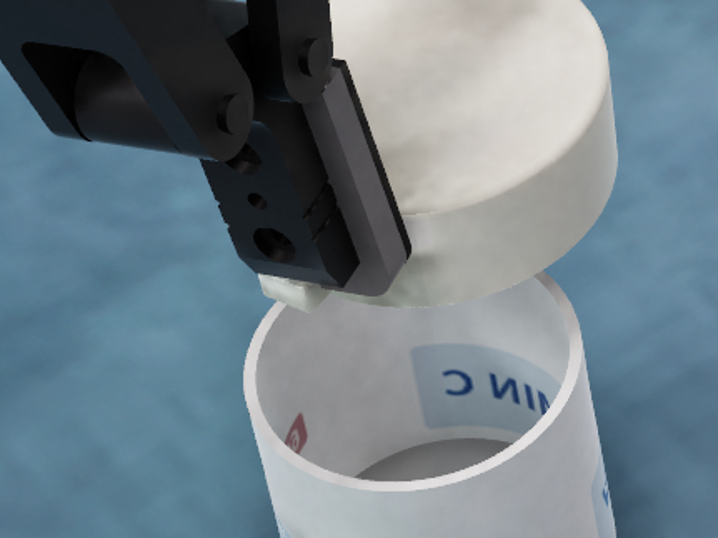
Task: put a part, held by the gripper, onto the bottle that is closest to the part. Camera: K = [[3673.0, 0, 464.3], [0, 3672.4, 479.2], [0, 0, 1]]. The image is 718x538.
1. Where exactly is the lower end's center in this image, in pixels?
(434, 176)
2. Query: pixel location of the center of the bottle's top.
(412, 360)
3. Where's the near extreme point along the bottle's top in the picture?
(437, 488)
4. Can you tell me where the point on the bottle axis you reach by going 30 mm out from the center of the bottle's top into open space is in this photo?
(380, 212)
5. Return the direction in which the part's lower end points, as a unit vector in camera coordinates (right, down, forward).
[0.14, 0.66, 0.74]
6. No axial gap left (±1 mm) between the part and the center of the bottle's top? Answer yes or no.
No
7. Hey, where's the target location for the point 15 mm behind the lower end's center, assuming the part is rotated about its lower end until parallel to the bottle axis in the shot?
(420, 101)
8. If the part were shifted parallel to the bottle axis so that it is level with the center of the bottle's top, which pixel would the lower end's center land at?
(444, 226)
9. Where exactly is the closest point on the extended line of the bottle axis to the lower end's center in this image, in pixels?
(401, 310)
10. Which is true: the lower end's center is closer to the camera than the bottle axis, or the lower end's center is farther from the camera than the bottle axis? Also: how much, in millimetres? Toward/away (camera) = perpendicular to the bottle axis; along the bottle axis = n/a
Farther, 24.8 mm
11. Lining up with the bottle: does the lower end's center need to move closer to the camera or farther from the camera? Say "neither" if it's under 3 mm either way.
Closer
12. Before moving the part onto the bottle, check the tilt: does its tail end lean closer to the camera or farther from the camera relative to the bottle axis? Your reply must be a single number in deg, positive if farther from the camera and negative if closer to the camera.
1.4
